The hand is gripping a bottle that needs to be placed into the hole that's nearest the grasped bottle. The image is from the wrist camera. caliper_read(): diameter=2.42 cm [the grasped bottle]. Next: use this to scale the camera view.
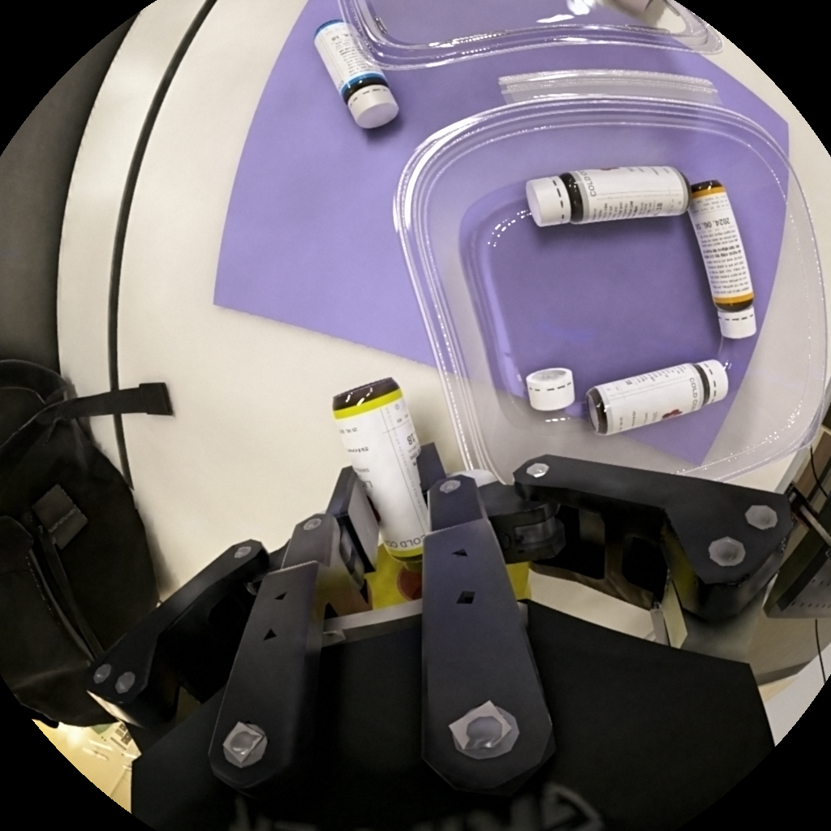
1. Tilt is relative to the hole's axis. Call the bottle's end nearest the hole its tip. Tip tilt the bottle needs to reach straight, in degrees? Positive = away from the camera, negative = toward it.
+8°

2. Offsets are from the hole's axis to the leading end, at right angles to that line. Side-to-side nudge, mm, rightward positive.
2 mm
